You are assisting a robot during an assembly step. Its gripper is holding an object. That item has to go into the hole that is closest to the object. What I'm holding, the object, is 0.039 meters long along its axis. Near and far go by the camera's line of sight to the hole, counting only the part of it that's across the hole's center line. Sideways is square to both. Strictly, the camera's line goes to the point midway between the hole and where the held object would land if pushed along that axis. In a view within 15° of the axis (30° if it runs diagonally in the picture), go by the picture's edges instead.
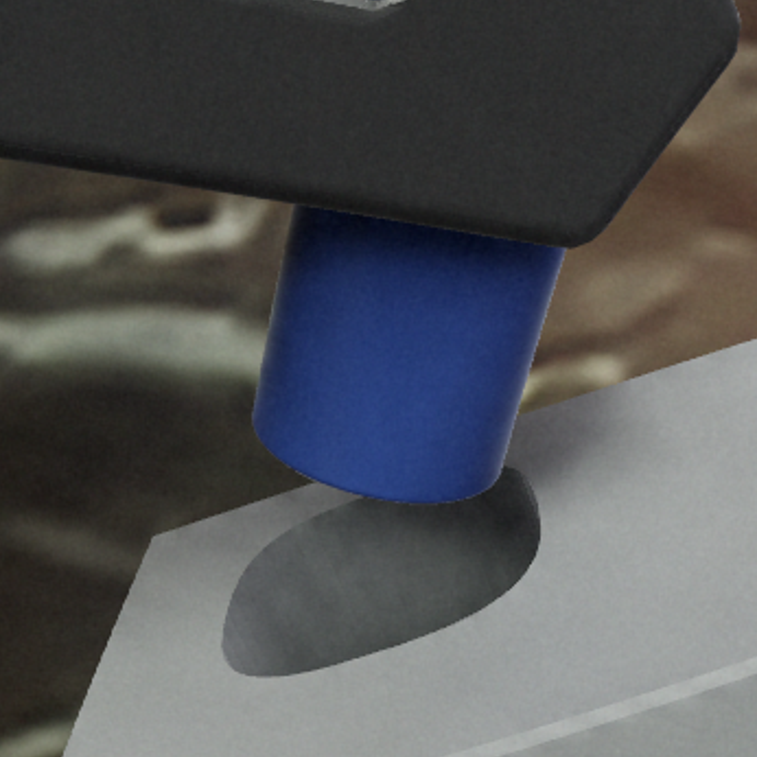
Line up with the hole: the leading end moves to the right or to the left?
Left

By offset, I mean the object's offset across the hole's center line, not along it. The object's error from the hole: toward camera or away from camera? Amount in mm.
Away from camera, 0.7 mm.

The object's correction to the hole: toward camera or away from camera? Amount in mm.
Toward camera, 0.7 mm.

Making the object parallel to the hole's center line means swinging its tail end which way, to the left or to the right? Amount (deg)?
Left, 31.3 degrees

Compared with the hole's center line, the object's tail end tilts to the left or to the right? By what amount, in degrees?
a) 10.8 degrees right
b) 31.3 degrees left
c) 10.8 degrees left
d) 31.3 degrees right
d

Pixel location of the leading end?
(376, 442)

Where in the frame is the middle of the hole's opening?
(379, 562)

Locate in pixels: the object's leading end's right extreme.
(496, 454)

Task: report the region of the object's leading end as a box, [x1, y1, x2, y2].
[251, 387, 500, 506]

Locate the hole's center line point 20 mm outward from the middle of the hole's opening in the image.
(258, 270)

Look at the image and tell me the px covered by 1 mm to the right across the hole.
15.6

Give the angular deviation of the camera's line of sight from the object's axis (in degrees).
65.8 degrees

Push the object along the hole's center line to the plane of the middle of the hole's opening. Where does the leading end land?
(417, 540)
